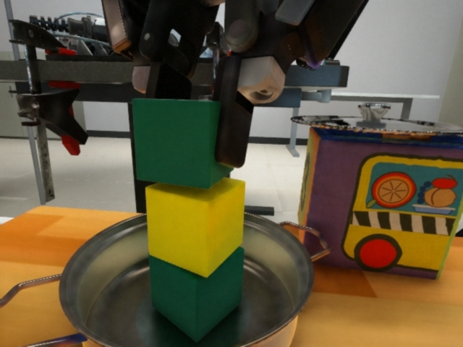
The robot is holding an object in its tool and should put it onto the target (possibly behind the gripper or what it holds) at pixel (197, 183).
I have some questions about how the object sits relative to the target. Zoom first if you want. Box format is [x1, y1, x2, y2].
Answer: [110, 70, 310, 270]
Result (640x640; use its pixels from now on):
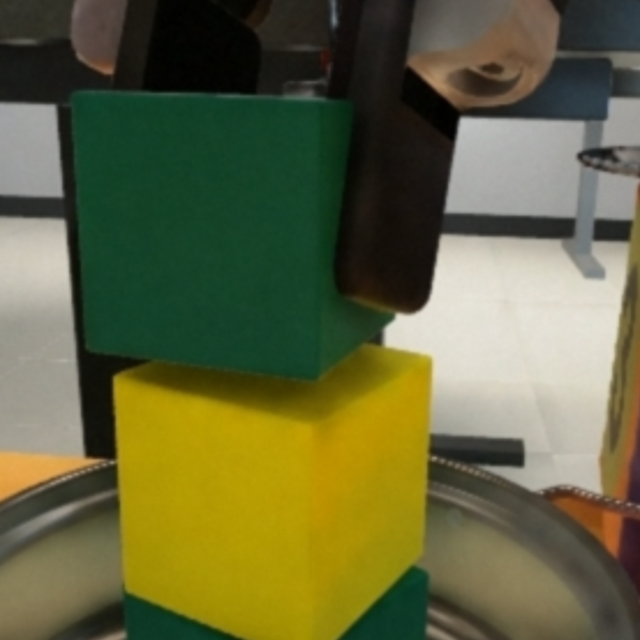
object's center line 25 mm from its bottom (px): (251, 132)
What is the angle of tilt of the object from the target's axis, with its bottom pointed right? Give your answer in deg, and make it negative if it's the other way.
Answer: 0
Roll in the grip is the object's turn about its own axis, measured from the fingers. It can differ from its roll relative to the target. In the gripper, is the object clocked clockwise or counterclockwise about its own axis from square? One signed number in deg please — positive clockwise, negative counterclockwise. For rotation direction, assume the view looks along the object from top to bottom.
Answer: -11
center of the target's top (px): (280, 363)
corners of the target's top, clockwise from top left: (108, 373), (258, 320), (436, 354), (313, 425)
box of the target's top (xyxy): [108, 320, 436, 425]
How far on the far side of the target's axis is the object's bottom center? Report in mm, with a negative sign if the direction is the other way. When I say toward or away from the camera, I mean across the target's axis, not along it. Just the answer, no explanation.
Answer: 1.9
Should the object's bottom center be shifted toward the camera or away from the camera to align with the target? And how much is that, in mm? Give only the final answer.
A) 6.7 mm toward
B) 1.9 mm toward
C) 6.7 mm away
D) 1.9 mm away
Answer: B
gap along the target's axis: 3.1 mm
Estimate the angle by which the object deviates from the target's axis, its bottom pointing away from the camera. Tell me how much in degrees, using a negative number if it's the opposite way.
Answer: -1
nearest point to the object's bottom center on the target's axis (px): (280, 339)
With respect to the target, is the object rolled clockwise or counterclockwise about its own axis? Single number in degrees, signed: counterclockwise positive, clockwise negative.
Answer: 11
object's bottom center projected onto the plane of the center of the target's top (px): (253, 359)
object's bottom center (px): (253, 335)
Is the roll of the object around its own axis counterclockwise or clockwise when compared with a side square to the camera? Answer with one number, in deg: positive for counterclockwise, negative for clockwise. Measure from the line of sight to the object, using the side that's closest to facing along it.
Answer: -26
